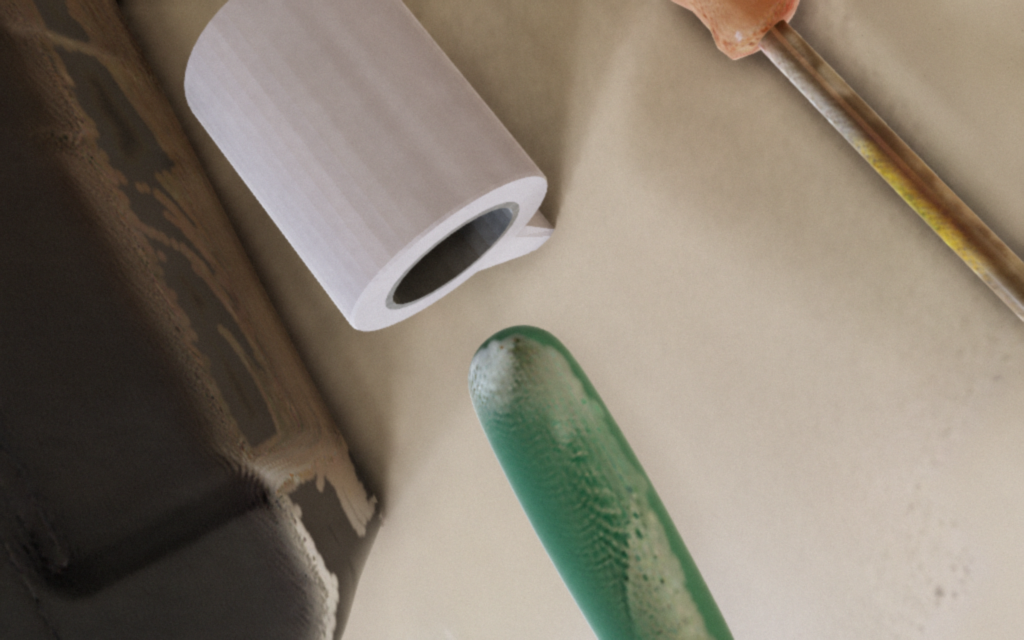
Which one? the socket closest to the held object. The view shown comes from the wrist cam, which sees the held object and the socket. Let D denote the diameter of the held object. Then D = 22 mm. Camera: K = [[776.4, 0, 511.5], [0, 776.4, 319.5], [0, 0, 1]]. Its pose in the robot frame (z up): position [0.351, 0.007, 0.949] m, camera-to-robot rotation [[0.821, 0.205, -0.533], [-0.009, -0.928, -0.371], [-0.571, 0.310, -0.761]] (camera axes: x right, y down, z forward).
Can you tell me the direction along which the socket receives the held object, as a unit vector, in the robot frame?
[-0.74, 0.68, 0.00]
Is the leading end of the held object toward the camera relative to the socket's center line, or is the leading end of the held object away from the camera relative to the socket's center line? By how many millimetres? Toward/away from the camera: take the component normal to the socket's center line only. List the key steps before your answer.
Leading end at (496, 334), socket at (453, 257)
Gap along the axis ≈ 12.9 mm
Pushed straight in, it lands at (455, 281)
Its miss has a component of 20.0 px away from the camera
Scale that way ≈ 1.31 px/mm
Offset = 20.0 / 1.31 = 15.3 mm
Answer: 15.3 mm away
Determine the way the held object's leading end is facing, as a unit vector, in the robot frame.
[-0.71, 0.68, -0.19]
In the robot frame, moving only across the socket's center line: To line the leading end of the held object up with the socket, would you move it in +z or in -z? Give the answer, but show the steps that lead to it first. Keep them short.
Move right ≈ 2.4 mm, along [0.51, 0.56, -0.65]
Move away from the camera ≈ -15.2 mm, along [-0.44, -0.48, -0.76]
z: 2.4 × -0.65 + -15.2 × -0.76 = 10.0 mm
Answer: +z
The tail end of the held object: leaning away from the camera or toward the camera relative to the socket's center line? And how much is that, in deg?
8 degrees toward
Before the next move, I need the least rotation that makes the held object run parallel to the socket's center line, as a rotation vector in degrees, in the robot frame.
[7, 8, 1]
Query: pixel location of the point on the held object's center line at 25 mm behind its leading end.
(564, 452)
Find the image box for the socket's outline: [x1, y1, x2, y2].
[392, 207, 512, 304]
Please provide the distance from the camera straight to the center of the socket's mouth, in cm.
13.3 cm
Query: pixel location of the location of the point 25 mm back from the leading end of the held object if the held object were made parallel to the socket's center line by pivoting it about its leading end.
(580, 441)
